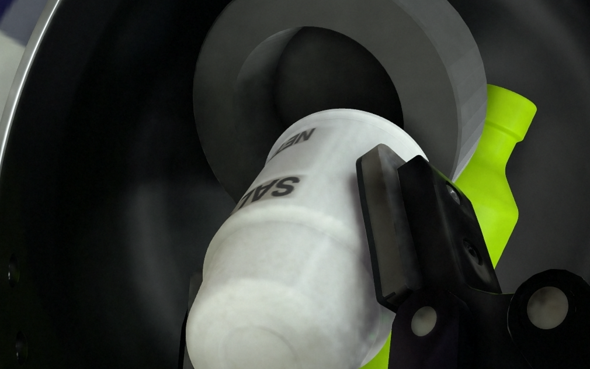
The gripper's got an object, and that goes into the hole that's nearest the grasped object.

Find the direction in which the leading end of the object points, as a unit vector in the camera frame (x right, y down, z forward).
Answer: [0.33, -0.34, 0.88]
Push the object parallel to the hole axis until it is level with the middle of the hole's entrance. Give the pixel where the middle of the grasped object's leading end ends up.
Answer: (358, 181)
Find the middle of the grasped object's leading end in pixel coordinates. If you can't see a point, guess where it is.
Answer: (347, 191)
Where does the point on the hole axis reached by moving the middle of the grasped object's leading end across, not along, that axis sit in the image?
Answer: (300, 127)
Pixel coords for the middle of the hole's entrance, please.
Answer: (312, 120)
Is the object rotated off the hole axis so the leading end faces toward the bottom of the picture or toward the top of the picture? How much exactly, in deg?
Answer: Up, 1 deg
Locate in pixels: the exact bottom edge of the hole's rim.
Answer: (310, 205)
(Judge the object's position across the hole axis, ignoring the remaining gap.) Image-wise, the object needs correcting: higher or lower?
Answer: Higher
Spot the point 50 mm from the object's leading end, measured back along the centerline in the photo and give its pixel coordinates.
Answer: (293, 296)
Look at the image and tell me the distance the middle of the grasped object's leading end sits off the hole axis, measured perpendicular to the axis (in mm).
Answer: 21 mm
